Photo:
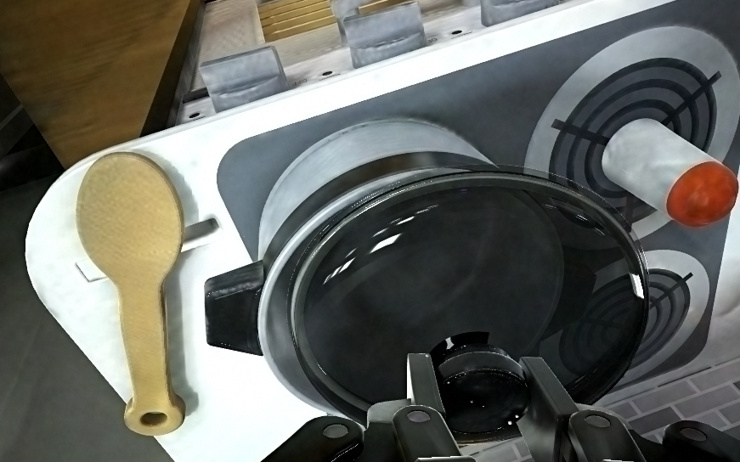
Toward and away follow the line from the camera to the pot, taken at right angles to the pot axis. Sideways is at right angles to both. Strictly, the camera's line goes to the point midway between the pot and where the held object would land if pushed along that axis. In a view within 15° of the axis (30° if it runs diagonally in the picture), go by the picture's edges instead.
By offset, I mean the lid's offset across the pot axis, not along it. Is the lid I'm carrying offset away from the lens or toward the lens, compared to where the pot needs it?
It's offset toward the lens.
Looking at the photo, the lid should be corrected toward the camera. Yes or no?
No
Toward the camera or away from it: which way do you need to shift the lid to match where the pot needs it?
Away
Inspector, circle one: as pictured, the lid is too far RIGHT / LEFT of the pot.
Right
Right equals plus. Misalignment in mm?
14.2 mm
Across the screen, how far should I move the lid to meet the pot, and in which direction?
14.2 mm to the left
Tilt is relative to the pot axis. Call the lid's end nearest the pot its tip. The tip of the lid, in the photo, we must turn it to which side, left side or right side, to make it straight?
left
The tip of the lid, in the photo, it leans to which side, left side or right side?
right
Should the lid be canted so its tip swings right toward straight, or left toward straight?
Left
